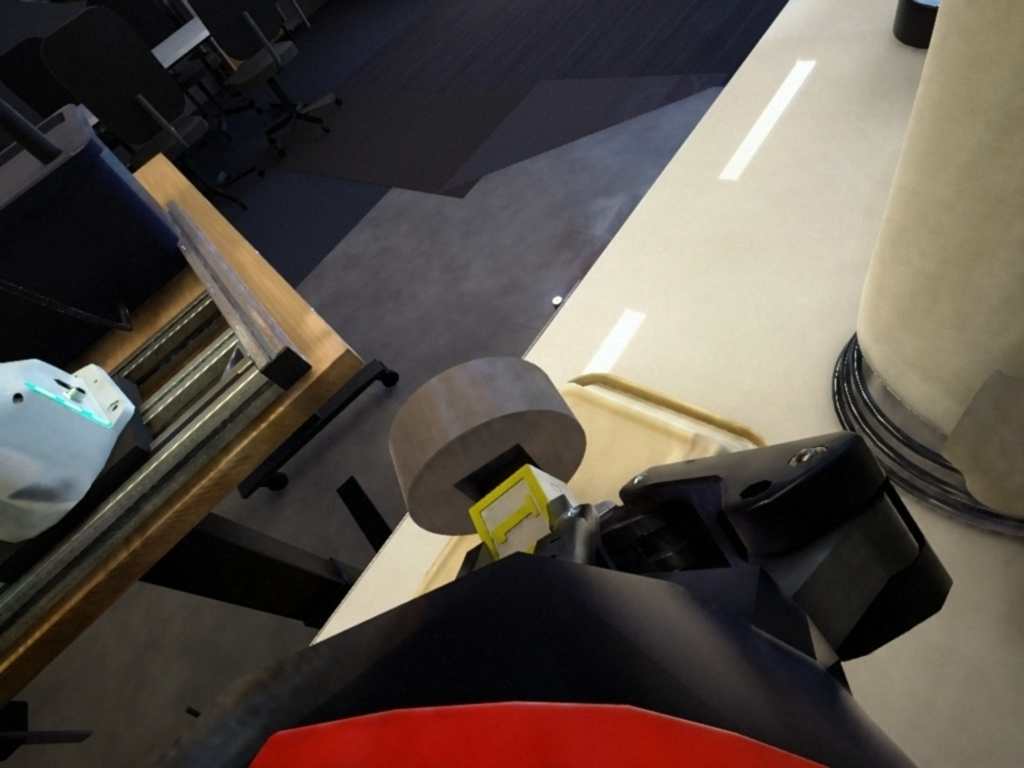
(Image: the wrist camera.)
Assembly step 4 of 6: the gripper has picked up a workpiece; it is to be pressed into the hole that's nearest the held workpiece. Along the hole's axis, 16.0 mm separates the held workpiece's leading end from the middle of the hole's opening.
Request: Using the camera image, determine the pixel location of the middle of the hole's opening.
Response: (502, 479)
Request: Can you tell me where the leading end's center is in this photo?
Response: (519, 495)
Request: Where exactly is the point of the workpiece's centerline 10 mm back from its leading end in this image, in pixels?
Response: (530, 517)
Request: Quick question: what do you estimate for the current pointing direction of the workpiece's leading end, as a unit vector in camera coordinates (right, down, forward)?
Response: [-0.41, -0.67, 0.62]
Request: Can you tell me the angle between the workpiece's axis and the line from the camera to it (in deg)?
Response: 64°
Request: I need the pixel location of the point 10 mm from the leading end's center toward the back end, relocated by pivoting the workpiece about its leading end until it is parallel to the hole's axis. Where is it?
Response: (529, 517)
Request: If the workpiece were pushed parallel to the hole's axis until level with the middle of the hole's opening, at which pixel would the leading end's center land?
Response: (503, 464)
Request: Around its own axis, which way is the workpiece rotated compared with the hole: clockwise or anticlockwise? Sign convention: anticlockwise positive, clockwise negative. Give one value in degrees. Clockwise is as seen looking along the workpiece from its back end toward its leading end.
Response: 11
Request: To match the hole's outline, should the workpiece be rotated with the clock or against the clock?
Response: with
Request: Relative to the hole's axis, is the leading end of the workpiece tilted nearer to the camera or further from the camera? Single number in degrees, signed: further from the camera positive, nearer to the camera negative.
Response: -2
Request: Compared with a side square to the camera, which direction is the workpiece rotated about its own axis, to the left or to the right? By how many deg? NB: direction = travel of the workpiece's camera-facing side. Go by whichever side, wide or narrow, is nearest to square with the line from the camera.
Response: left, 21°
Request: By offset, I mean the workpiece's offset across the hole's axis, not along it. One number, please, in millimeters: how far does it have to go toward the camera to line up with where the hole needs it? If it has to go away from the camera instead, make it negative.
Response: -10.5 mm
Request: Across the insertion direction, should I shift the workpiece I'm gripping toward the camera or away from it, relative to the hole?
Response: I should shift it away from the camera.
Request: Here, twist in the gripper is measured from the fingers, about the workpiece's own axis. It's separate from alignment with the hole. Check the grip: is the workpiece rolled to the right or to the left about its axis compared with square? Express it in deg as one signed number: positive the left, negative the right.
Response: 14
